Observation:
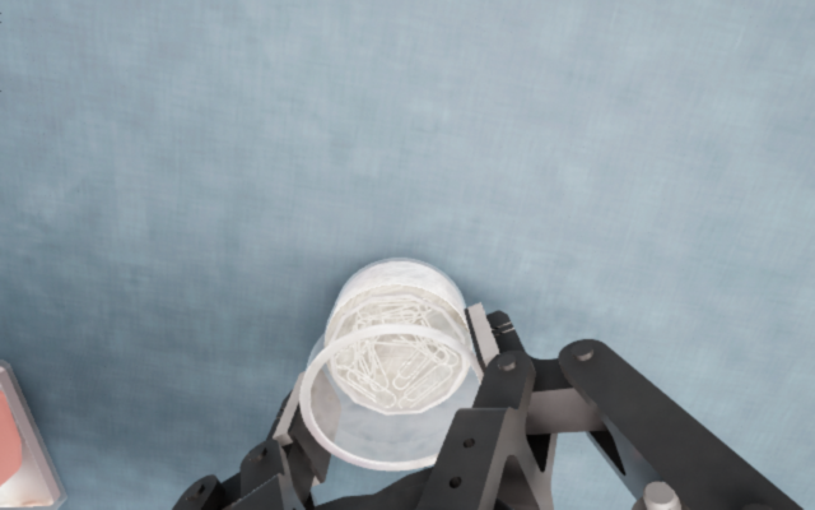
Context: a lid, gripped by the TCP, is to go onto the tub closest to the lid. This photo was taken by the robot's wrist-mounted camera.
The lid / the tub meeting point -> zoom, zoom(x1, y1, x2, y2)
zoom(240, 230, 510, 500)
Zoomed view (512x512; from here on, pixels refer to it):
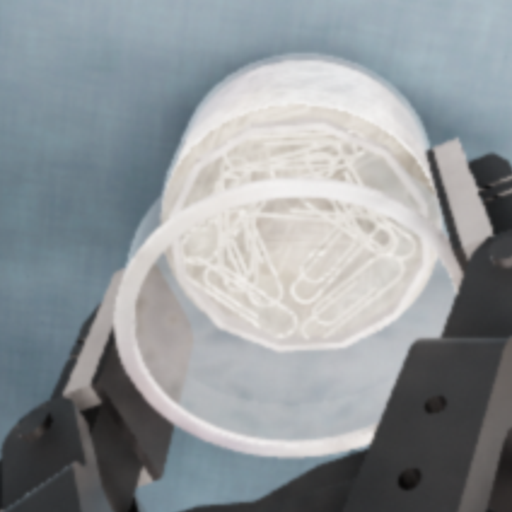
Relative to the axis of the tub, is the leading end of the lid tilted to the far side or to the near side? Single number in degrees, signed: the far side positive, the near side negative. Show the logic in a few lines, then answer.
If it were straight, the lid would be seen about 35° from end-on
It's seen about 41° from end-on
Its back end leans 41 - 35 = 6° to the far side, so its leading end points to the near side
Answer: -6
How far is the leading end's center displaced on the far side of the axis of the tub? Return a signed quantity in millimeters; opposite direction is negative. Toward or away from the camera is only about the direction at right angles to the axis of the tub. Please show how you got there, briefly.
Leading end at [296, 284], tub at [299, 243]
Gap along the axis ≈ 18.4 mm
Pushed straight on, it lands at [301, 229]
Its miss has a component of 14.0 px to the near side
Scale that way ≈ 4.25 px/mm
Offset = 14.0 / 4.25 = 3.3 mm
Answer: -3.3
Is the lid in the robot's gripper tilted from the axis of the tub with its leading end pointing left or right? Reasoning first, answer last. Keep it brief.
Leading end at [296, 284]
10 mm back along its center line: [297, 324]
If it were straight, that would be at [293, 319]
The difference has a component of 4.3 px right
At about 5.86 px/mm, that's 4.3 / 5.86 = 0.7 mm
Its back end leans asin(0.7 / 10) = 4° that way, so its leading end points left
Answer: left
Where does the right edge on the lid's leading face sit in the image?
[461, 289]
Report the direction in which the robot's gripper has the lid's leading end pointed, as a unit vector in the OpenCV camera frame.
[-0.04, -0.42, 0.91]
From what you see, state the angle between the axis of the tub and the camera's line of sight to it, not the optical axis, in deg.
33
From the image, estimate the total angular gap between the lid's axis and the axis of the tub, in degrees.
7
